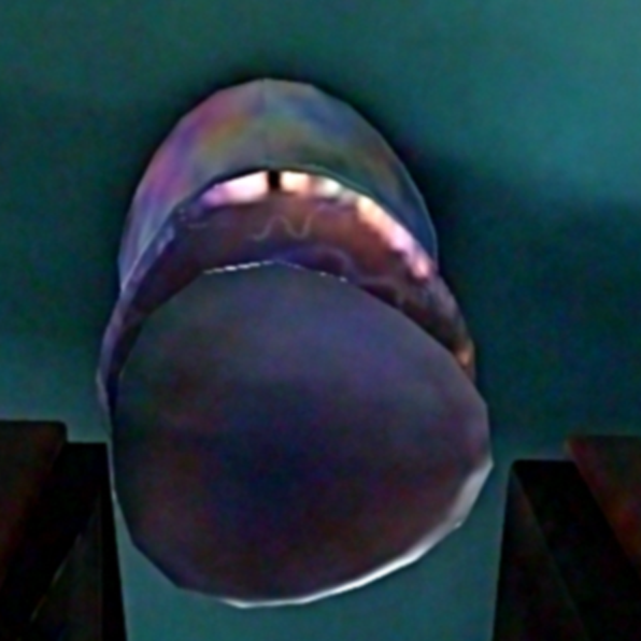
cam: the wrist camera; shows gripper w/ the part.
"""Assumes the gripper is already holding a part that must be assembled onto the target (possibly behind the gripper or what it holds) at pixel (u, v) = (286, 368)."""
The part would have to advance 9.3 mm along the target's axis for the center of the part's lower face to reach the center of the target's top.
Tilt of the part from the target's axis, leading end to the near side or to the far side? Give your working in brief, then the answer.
Leading end at (292, 439)
10 mm back along its center line: (295, 542)
If it were straight, that would be at (300, 552)
The difference has a component of 10.5 px to the near side
At about 17.97 px/mm, that's 10.5 / 17.97 = 0.6 mm
Its back end leans asin(0.6 / 10) = 3° that way, so its leading end points to the far side
Answer: Far side
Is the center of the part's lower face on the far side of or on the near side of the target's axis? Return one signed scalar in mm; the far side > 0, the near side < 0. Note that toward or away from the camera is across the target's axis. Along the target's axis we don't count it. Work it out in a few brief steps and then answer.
Leading end at (292, 439), target at (286, 368)
Gap along the axis ≈ 9.3 mm
Pushed straight on, it lands at (286, 358)
Its miss has a component of 9.7 px to the near side
Scale that way ≈ 14.78 px/mm
Offset = 9.7 / 14.78 = 0.7 mm
Answer: -0.7
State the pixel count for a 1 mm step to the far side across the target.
14.7
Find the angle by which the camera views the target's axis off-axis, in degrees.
28
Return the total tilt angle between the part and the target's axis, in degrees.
4
